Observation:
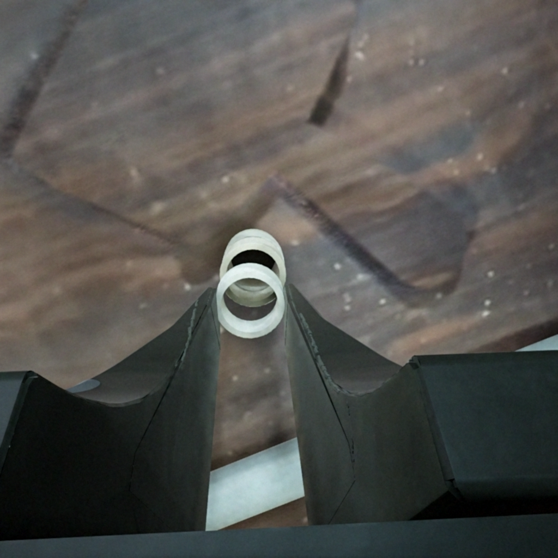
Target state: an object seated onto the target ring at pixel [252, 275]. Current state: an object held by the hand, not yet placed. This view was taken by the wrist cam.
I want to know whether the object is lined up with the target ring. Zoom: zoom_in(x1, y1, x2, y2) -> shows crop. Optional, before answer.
zoom_in(150, 210, 310, 370)
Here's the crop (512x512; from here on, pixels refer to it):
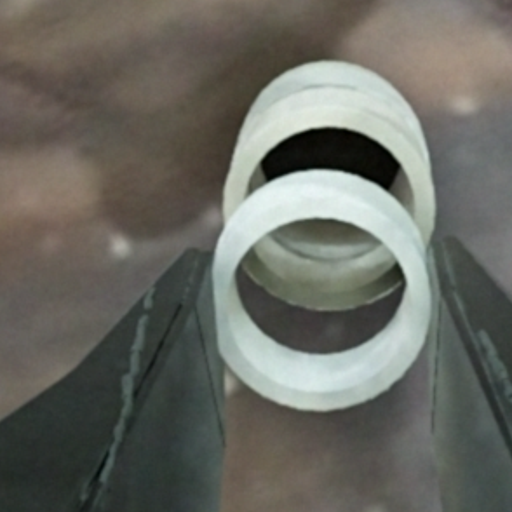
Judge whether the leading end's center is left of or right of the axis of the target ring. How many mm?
0.5 mm left
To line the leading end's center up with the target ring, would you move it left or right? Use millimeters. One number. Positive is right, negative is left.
0.5
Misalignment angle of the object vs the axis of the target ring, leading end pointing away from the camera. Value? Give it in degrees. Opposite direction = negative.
0
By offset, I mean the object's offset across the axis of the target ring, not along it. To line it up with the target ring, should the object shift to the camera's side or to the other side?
the camera's side
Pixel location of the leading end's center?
(321, 273)
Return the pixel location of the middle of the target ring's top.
(329, 210)
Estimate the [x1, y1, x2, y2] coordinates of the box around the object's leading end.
[215, 171, 426, 373]
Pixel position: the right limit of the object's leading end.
(427, 278)
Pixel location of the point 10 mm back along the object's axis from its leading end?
(319, 305)
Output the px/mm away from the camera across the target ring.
9.7
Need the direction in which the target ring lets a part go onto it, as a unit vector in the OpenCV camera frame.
[-0.04, -0.26, 0.97]
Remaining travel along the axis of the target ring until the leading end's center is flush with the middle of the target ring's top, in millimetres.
Unclear from nearly end-on: about 0 to 4 mm. A side view would help.
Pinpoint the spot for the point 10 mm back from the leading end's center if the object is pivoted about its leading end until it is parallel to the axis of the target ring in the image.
(319, 304)
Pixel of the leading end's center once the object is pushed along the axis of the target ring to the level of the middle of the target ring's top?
(321, 267)
